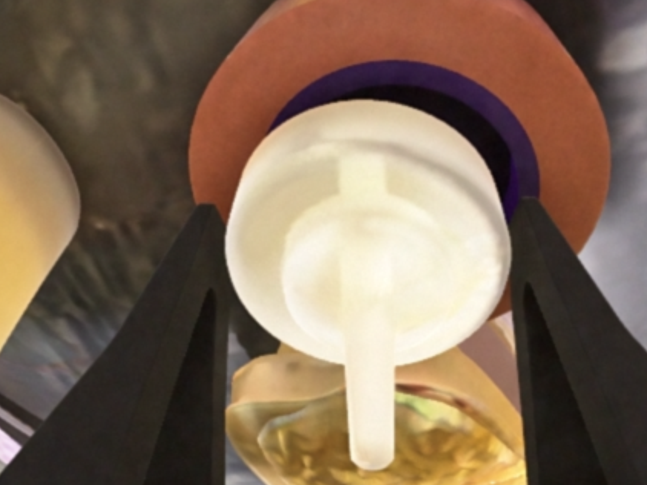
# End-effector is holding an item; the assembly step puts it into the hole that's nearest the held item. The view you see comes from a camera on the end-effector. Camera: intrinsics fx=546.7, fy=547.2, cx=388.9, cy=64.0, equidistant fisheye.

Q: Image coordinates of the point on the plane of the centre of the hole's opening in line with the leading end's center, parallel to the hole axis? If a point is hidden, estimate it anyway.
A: (371, 186)
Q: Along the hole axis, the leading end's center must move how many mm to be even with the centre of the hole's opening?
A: 12.8 mm
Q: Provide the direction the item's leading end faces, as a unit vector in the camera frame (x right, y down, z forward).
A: [-0.04, -0.36, 0.93]
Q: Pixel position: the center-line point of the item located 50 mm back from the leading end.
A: (371, 438)
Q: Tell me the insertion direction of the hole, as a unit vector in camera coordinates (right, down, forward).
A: [0.03, -0.38, 0.92]
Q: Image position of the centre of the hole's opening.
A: (398, 201)
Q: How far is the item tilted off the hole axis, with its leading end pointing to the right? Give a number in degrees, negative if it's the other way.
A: -4
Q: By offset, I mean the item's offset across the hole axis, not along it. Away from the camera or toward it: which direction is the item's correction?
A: Away from the camera.
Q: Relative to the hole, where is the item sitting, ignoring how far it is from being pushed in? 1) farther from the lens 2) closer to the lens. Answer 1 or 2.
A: 2
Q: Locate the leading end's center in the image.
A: (367, 222)
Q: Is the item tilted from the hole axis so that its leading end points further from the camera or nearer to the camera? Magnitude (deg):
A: further, 1 deg
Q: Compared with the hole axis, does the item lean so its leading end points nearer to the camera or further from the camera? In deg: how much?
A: further, 1 deg
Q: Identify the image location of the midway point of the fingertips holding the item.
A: (367, 219)
